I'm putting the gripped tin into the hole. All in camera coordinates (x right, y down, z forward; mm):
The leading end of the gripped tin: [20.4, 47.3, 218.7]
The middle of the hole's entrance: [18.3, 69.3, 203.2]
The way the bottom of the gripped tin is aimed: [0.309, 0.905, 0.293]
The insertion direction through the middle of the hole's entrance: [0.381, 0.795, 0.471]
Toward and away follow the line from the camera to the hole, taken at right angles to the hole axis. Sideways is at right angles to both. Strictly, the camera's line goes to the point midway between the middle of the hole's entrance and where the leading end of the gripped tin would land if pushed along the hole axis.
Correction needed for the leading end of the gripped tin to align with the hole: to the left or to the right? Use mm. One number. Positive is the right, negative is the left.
-12
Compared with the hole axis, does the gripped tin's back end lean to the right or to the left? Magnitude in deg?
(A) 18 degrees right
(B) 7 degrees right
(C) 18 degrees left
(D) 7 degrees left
B
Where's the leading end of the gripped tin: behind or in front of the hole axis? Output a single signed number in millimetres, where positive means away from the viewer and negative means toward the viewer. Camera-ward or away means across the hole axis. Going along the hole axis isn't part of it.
22
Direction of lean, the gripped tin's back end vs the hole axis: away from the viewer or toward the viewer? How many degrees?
11 degrees away
